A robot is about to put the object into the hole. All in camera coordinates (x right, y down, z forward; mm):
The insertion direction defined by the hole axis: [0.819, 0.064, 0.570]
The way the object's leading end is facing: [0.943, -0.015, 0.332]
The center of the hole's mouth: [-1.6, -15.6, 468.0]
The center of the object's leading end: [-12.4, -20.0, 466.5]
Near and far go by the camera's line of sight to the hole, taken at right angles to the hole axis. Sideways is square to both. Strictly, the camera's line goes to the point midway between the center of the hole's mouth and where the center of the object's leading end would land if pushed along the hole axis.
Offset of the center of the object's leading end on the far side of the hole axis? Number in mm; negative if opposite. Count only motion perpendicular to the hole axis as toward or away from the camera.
5.3

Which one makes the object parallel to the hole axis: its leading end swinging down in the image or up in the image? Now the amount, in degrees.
Down, 6°

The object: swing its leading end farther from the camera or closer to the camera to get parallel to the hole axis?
Farther

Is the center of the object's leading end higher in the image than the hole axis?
Yes
